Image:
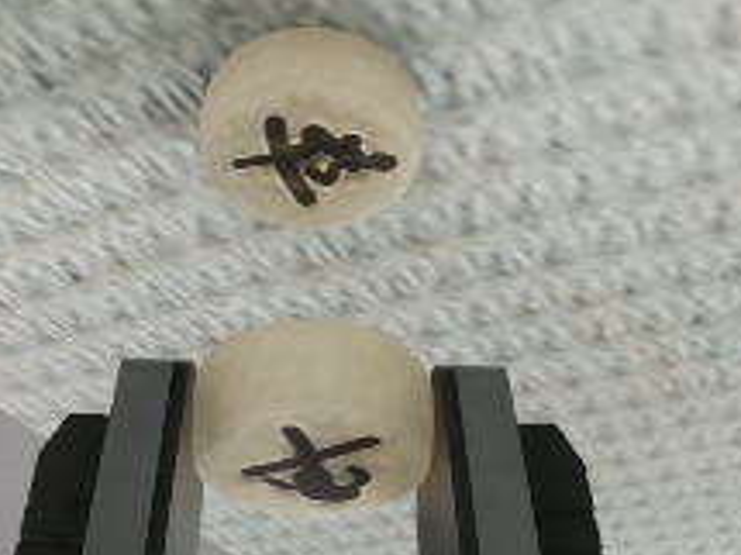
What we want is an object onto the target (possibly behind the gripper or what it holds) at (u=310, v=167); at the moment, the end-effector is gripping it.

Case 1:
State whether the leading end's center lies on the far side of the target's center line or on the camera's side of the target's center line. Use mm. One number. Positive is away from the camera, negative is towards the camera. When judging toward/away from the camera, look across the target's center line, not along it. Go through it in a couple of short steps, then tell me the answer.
Leading end at (312, 377), target at (310, 167)
Gap along the axis ≈ 22.7 mm
Pushed straight on, it lands at (316, 204)
Its miss has a component of 36.5 px away from the camera
Scale that way ≈ 5.72 px/mm
Offset = 36.5 / 5.72 = 6.4 mm
Answer: 6.4
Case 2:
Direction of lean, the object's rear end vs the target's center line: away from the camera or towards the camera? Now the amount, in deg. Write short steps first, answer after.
Leading end at (312, 377)
10 mm back along its center line: (311, 465)
If it were straight, that would be at (310, 466)
The difference has a component of 0.9 px towards the camera
At about 4.27 px/mm, that's 0.9 / 4.27 = 0.2 mm
Its rear end leans asin(0.2 / 10) = 1° that way, so its leading end points away from the camera
Answer: Towards, 1 degree
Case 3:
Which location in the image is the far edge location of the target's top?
(309, 233)
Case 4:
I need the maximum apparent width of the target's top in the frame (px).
214 px
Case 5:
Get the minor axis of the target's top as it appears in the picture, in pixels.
141 px
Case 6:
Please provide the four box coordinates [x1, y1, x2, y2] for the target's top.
[203, 92, 417, 233]
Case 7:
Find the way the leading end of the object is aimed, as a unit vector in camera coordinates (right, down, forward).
[0.04, -0.88, 0.47]
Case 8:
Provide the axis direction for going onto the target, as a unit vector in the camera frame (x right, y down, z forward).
[0.05, -0.89, 0.45]
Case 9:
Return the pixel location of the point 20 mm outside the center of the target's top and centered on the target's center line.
(306, 321)
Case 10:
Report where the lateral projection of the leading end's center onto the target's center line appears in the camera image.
(306, 344)
